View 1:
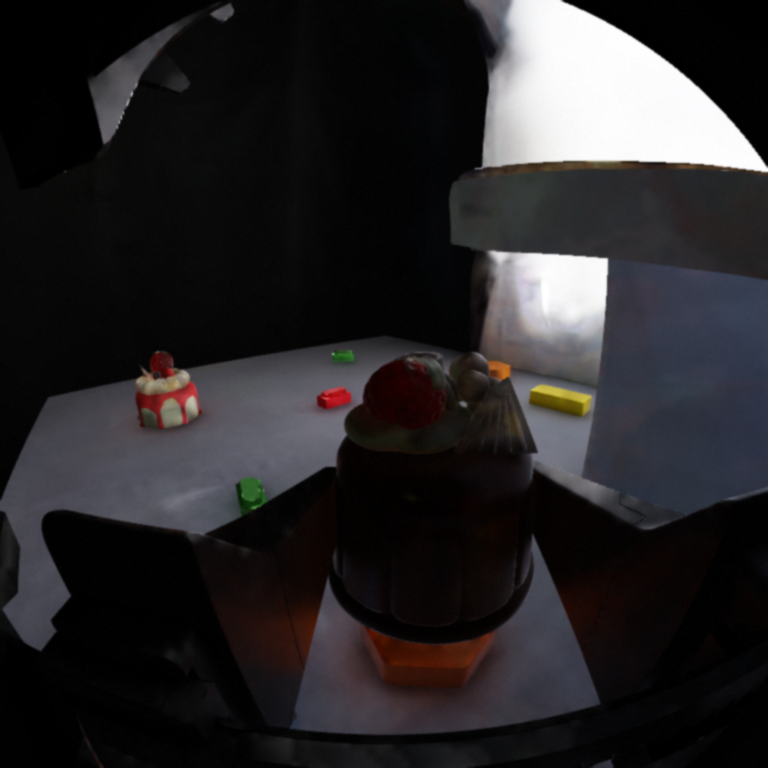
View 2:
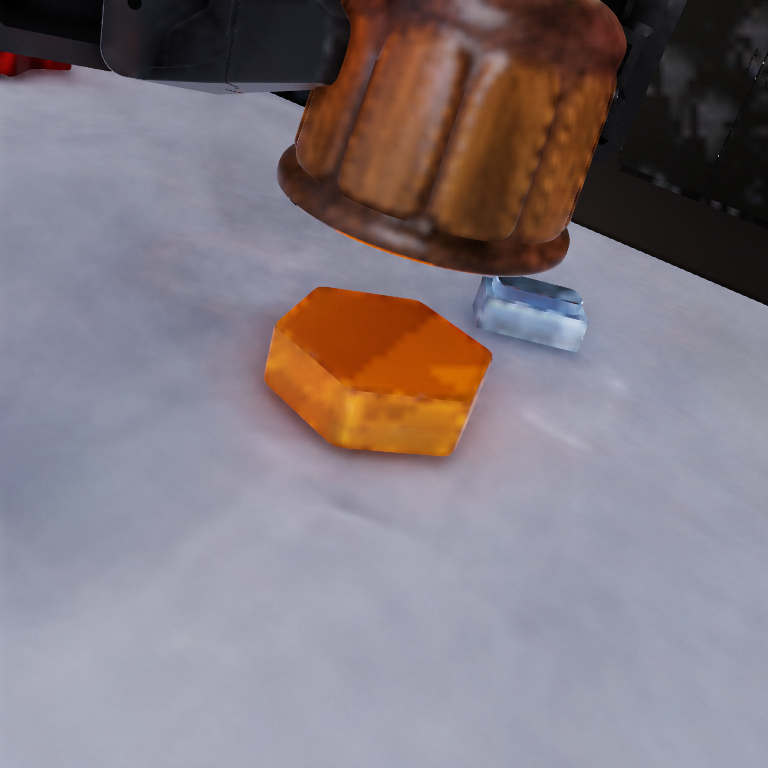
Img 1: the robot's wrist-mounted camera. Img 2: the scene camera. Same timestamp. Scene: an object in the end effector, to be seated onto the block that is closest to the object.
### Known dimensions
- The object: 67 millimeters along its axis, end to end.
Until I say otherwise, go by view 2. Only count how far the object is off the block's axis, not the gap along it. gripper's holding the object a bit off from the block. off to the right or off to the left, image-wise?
to the left
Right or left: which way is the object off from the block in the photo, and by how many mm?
Left, 0.8 mm
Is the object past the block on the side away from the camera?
Yes
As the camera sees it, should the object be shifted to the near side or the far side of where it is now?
the near side
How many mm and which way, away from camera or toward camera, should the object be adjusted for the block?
3.5 mm toward the camera.
